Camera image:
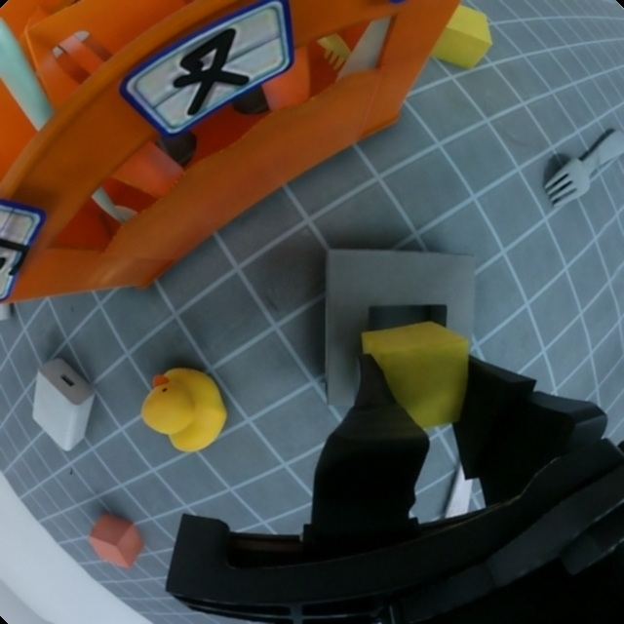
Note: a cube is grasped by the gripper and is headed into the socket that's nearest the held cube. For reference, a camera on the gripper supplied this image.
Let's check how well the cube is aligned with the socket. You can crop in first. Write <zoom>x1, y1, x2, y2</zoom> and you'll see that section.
<zoom>310, 280, 520, 490</zoom>
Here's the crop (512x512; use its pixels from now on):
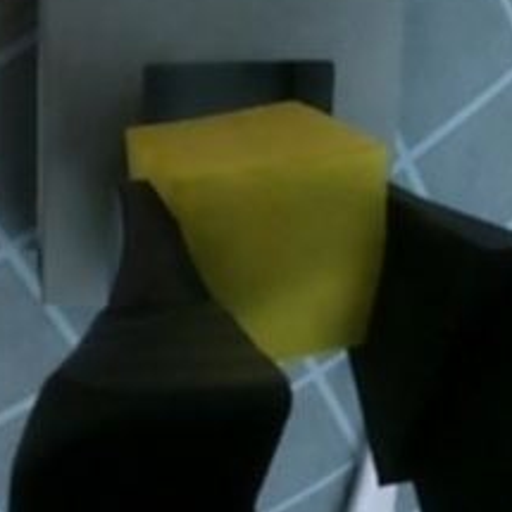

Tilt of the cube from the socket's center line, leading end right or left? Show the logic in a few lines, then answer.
Leading end at (217, 201)
30 mm back along its center line: (272, 257)
If it were straight, that would be at (267, 254)
The difference has a component of 5.9 px right
At about 6.05 px/mm, that's 5.9 / 6.05 = 1.0 mm
Its back end leans asin(1.0 / 30) = 2° that way, so its leading end points left
Final answer: Left

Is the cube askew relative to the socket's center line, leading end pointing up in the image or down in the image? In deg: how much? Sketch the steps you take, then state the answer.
Leading end at (217, 201)
30 mm back along its center line: (272, 257)
If it were straight, that would be at (267, 254)
The difference has a component of 4.0 px down in the image
At about 6.09 px/mm, that's 4.0 / 6.09 = 0.7 mm
Its back end leans asin(0.7 / 30) = 1° that way, so its leading end points up in the image
Final answer: Up, 1 degree

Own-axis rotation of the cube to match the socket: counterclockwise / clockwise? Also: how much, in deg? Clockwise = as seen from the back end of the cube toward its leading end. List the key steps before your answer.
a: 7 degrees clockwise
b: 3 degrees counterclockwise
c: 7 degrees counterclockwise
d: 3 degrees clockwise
Across its leading end, its midline runs from (131, 213) to (298, 187)
Matched to the socket, that would run from (130, 203) to (298, 197)
So it's rolled about 7° counterclockwise
Final answer: a

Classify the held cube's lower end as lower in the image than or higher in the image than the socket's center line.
Lower

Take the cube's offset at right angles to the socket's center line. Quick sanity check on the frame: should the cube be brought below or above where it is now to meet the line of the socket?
Above

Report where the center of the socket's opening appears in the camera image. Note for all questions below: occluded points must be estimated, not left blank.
(238, 162)

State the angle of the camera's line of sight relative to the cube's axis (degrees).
25 degrees

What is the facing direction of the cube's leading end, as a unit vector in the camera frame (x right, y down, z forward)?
[-0.01, -0.14, 0.99]

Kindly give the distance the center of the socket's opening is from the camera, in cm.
14.4 cm

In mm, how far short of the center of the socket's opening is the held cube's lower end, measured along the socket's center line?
2.5 mm

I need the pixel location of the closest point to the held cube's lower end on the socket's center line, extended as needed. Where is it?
(242, 165)

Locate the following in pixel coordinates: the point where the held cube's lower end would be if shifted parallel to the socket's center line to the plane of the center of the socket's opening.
(214, 197)

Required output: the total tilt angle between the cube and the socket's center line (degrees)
2 degrees
